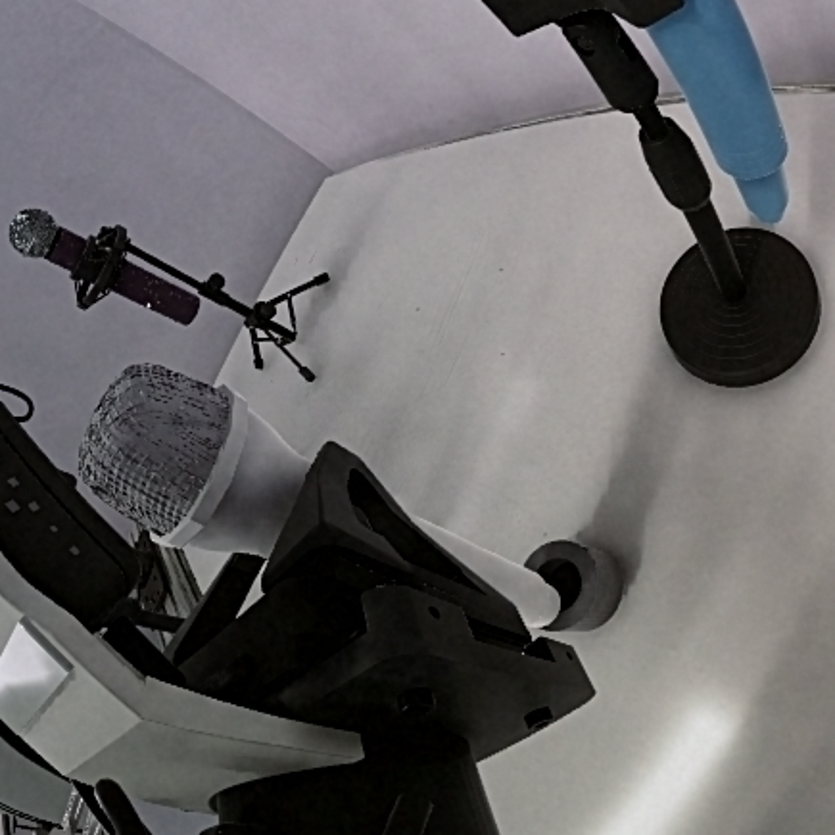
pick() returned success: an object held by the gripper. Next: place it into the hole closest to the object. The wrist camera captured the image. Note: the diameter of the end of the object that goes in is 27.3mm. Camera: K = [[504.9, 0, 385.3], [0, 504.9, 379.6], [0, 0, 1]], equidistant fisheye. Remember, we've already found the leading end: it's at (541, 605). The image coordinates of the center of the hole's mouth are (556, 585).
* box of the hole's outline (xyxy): [531, 557, 581, 613]
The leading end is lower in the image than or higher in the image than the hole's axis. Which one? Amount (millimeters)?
lower, 12.6 mm
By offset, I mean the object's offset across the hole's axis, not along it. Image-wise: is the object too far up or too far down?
Too far down
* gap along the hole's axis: 4.3 mm
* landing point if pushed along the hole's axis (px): (545, 606)
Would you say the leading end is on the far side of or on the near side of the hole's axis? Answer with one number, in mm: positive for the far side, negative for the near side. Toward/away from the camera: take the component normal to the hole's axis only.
4.0
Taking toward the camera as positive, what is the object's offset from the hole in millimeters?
-4.0 mm
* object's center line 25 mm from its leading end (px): (519, 598)
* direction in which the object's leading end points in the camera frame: [0.69, 0.48, 0.54]
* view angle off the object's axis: 30°
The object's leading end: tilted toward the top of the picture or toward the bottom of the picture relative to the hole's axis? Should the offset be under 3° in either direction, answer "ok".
down
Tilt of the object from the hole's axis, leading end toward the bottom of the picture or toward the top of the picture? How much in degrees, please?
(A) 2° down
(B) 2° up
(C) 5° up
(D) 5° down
D
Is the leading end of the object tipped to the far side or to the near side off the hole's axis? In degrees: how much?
0°
